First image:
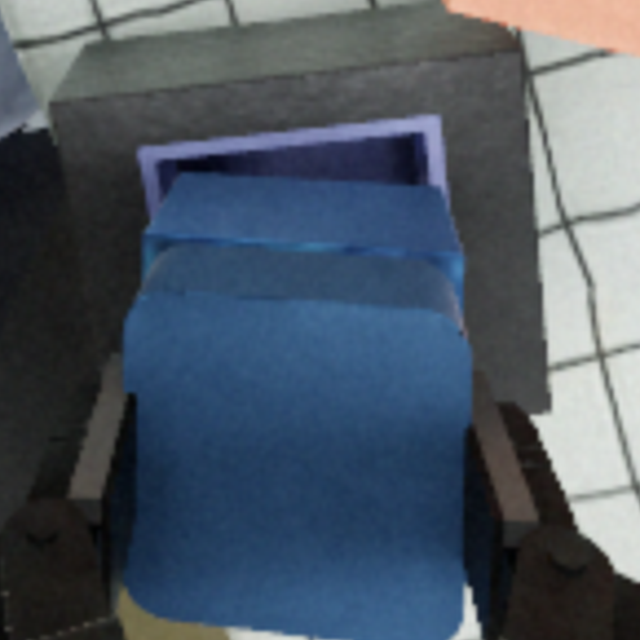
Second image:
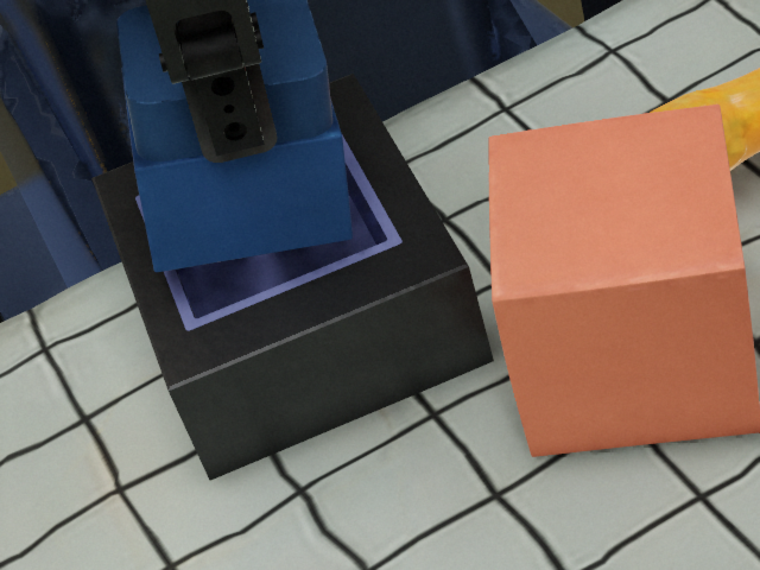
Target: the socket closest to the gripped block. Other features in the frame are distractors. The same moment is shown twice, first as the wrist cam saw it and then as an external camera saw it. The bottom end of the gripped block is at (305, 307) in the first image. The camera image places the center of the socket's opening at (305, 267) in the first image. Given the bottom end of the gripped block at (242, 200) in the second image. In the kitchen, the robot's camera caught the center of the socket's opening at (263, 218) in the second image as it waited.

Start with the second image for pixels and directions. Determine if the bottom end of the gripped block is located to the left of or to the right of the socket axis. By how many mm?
left, 4.2 mm

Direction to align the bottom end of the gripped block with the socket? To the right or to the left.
right

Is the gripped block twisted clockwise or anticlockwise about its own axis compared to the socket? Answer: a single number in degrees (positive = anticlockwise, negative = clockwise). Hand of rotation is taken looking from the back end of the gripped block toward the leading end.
-8

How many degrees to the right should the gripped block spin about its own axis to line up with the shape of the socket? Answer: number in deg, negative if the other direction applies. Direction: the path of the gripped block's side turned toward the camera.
8

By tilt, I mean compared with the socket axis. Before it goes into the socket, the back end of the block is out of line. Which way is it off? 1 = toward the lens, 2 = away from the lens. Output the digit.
2

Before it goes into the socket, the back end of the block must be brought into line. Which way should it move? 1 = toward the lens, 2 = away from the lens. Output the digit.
1

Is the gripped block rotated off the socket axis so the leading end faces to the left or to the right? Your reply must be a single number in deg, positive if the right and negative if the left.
-10
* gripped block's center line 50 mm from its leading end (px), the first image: (293, 440)
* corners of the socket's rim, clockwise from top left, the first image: (154, 160), (425, 131), (450, 371), (194, 393)
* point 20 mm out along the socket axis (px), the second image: (246, 172)
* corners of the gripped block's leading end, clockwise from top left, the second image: (139, 164), (322, 134), (353, 239), (154, 273)
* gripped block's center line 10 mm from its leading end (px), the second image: (238, 174)
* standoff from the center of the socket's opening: 9.6 mm
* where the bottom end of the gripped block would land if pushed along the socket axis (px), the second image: (250, 222)
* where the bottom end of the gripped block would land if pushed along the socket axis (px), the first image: (304, 283)
